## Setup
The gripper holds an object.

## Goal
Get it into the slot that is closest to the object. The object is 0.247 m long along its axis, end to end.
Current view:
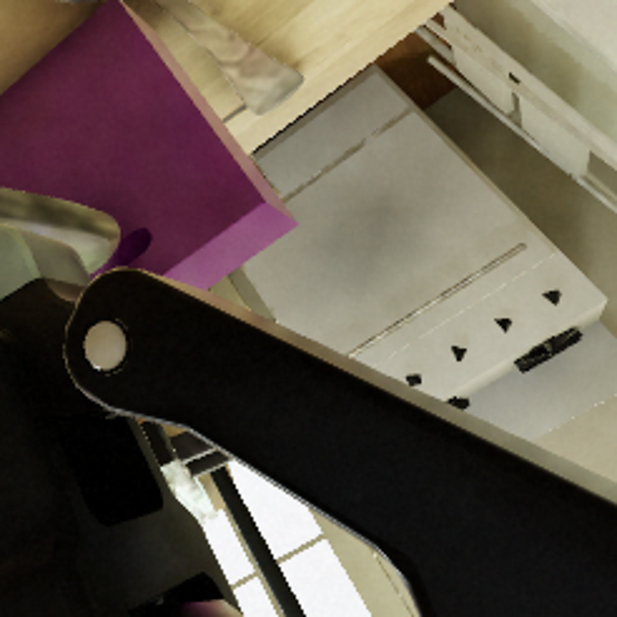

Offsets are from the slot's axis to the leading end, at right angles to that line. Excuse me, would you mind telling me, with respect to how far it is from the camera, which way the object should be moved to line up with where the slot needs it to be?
Nearer the camera
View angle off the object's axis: 34°
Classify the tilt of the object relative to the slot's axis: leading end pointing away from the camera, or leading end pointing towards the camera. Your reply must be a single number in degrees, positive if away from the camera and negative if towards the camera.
-2
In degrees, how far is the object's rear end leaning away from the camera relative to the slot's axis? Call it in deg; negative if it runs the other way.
2
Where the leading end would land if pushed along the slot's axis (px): (101, 262)
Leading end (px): (98, 261)
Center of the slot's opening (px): (108, 264)
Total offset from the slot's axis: 2 mm
